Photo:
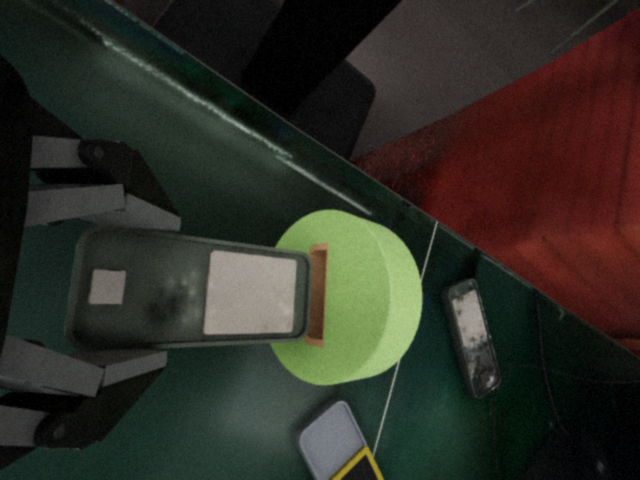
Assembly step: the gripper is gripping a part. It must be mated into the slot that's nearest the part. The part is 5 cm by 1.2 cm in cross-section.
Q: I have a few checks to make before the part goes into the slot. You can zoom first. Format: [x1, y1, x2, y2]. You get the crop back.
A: [30, 130, 380, 480]
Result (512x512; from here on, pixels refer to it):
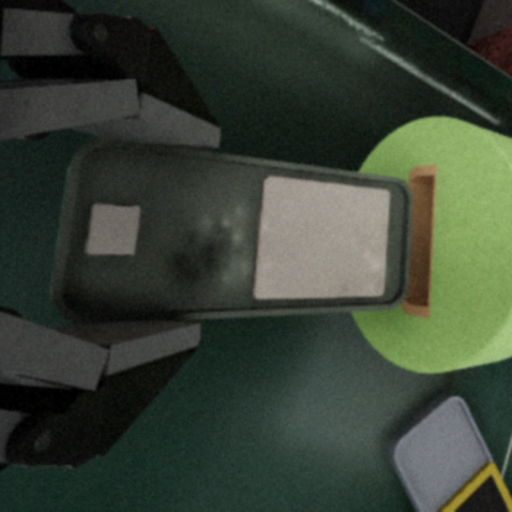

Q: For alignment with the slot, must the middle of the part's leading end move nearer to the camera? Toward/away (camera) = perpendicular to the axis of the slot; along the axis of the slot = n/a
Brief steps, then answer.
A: Leading end at (402, 242), slot at (418, 239)
Gap along the axis ≈ 3.9 mm
Pushed straight in, it lands at (409, 243)
Its miss has a component of 9.1 px further from the camera
Scale that way ≈ 1.83 px/mm
Offset = 9.1 / 1.83 = 5.0 mm
=> yes

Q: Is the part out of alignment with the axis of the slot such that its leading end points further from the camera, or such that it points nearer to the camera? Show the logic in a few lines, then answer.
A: Leading end at (402, 242)
50 mm back along its center line: (284, 237)
If it were straight, that would be at (297, 235)
The difference has a component of 14.6 px further from the camera
At about 1.73 px/mm, that's 14.6 / 1.73 = 8.4 mm
Its rear end leans asin(8.4 / 50) = 10° that way, so its leading end points nearer to the camera
=> nearer

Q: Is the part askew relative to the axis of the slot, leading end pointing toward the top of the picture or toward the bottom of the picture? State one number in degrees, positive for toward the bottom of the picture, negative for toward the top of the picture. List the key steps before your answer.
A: Leading end at (402, 242)
50 mm back along its center line: (284, 237)
If it were straight, that would be at (297, 235)
The difference has a component of 3.3 px toward the bottom of the picture
At about 3.02 px/mm, that's 3.3 / 3.02 = 1.1 mm
Its rear end leans asin(1.1 / 50) = 1° that way, so its leading end points toward the top of the picture
=> -1

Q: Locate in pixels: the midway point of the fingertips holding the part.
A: (171, 232)

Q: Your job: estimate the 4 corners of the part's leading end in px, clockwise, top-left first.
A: (397, 191), (413, 190), (408, 297), (391, 294)

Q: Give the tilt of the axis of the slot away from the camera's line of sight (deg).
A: 42

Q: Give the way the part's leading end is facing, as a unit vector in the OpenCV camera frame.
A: [0.78, 0.13, 0.61]

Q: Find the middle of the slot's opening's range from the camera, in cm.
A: 21.4 cm

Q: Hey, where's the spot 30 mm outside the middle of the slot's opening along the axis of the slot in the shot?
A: (362, 234)
